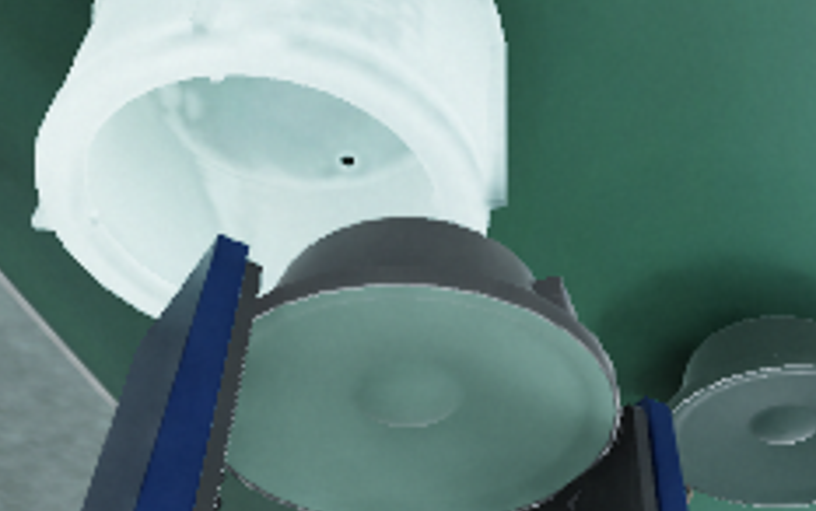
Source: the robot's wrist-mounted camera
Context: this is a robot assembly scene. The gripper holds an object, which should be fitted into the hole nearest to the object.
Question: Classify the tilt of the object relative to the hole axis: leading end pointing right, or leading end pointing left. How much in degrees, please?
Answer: 2 deg left
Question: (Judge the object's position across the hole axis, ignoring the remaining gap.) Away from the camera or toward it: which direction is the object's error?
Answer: Away from the camera.
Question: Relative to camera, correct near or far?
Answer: Near
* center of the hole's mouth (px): (260, 215)
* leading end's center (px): (409, 293)
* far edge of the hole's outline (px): (250, 324)
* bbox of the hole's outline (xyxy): [81, 78, 439, 325]
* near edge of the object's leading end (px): (429, 208)
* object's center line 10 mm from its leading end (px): (407, 355)
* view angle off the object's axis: 51 deg
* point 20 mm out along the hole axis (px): (231, 335)
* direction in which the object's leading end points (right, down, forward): [0.02, -0.63, 0.78]
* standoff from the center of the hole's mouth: 7.8 mm
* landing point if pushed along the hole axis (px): (412, 249)
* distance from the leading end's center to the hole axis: 21.8 mm
